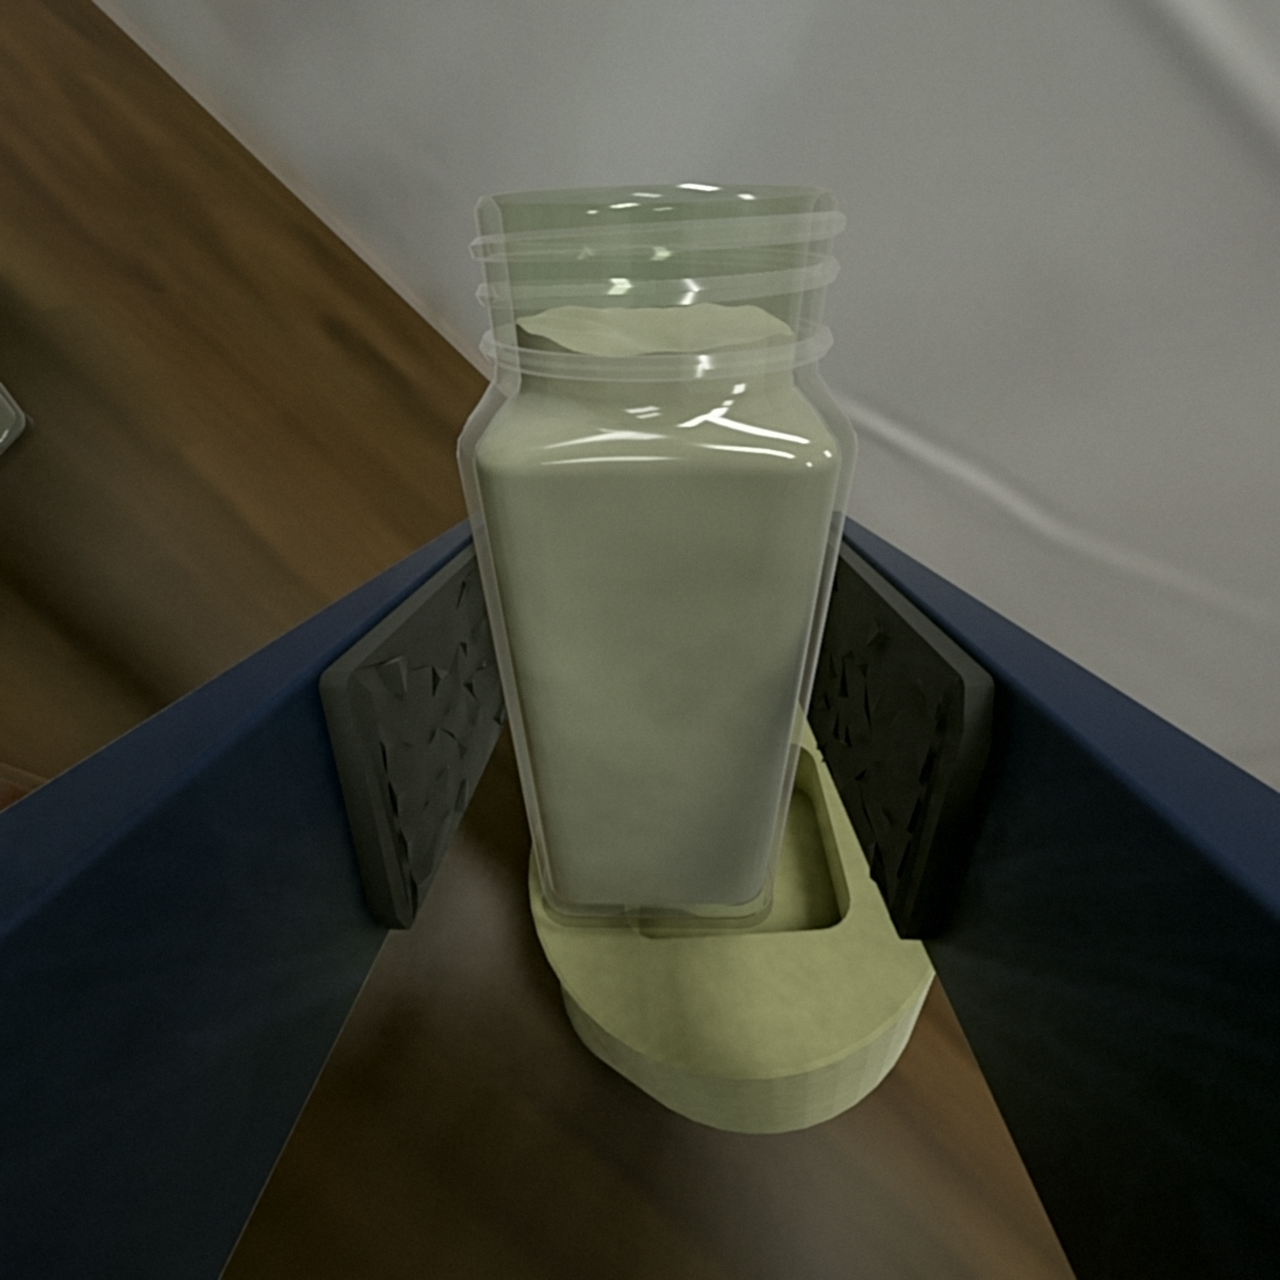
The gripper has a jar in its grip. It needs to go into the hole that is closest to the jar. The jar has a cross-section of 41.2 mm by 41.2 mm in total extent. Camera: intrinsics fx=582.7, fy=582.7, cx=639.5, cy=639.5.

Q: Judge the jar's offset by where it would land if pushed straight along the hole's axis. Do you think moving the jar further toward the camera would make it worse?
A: Yes

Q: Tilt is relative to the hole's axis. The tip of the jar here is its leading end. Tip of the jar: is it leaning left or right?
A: Left.

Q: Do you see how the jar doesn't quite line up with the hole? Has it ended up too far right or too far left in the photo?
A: It's ended up too far left.

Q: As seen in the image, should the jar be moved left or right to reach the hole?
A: Right

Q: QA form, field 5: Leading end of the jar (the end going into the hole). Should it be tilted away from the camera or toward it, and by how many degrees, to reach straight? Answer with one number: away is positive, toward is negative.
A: 5°

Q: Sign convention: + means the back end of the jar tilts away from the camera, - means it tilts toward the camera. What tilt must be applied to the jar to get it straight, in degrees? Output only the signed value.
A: -5

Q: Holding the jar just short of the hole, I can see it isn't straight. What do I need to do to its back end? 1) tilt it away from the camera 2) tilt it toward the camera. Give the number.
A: 2
